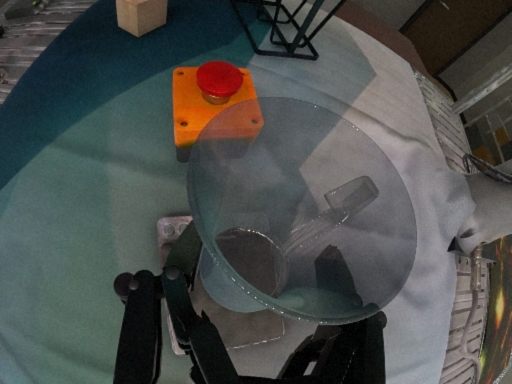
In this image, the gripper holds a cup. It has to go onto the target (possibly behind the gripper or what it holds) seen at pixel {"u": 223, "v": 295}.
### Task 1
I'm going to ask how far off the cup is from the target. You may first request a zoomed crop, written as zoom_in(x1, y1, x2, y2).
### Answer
zoom_in(130, 100, 400, 370)
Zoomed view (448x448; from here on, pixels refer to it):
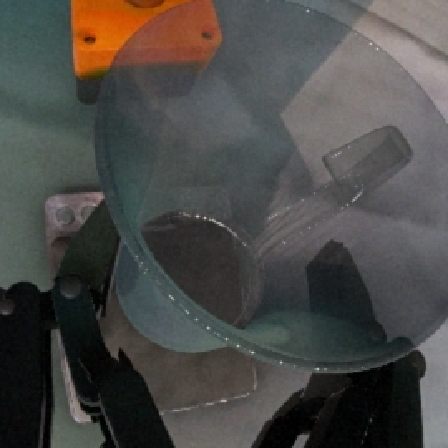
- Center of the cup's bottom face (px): [189, 279]
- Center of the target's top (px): [155, 324]
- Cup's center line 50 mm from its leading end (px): [220, 249]
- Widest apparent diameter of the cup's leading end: 145 px
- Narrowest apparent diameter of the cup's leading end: 136 px
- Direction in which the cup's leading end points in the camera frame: [-0.26, 0.51, 0.82]

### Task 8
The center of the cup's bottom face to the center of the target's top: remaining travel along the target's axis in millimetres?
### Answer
Unclear from nearly end-on: probably 17 to 39 mm. A look from the side would help.
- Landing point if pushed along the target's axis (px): [180, 279]

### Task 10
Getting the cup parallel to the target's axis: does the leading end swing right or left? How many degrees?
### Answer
Left, 1 degree

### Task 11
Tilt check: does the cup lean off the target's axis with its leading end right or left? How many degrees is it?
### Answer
Right, 1 degree

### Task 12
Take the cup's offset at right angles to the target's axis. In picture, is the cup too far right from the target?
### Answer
Yes

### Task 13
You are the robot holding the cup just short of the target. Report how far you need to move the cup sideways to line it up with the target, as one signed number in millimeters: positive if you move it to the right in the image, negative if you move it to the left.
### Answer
-13 mm

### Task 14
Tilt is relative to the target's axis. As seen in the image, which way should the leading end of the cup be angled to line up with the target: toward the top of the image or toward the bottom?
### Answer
top

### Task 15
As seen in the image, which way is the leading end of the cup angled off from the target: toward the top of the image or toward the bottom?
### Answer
bottom

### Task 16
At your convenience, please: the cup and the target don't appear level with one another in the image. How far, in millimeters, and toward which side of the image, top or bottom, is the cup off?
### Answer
Toward the top, 24 mm

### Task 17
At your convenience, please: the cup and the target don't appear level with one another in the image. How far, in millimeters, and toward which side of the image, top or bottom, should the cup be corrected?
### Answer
Toward the bottom, 24 mm
